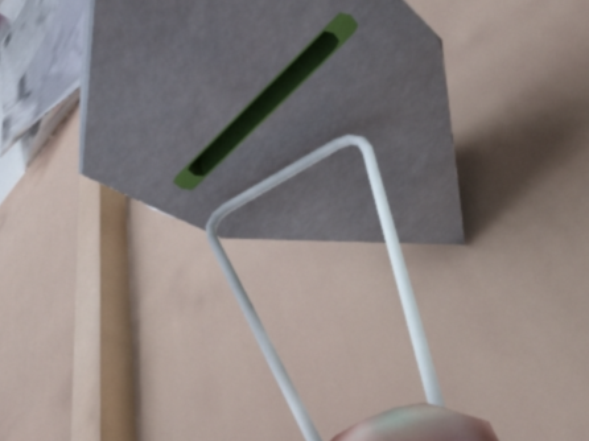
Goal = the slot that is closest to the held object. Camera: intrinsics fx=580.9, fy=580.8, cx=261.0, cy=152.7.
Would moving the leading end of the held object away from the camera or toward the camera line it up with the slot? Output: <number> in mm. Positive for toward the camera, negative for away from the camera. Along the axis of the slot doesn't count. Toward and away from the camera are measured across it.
13.3

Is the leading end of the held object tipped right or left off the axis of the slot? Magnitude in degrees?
0.0°

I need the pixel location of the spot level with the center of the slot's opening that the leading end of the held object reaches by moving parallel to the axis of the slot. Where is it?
(276, 162)

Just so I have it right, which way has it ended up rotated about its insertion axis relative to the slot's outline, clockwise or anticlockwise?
Clockwise

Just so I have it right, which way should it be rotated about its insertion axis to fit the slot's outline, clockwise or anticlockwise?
Anticlockwise

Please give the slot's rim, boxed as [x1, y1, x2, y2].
[184, 27, 342, 178]

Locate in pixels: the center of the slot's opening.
(259, 109)

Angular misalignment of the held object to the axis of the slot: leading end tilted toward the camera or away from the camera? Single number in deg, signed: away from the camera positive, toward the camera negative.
0.8

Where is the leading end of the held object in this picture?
(280, 172)

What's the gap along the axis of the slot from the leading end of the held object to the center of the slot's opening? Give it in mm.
2.8 mm

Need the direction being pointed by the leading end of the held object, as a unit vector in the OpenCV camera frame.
[-0.22, -0.63, 0.74]

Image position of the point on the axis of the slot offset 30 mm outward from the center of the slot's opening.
(308, 239)

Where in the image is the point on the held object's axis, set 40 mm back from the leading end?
(351, 369)
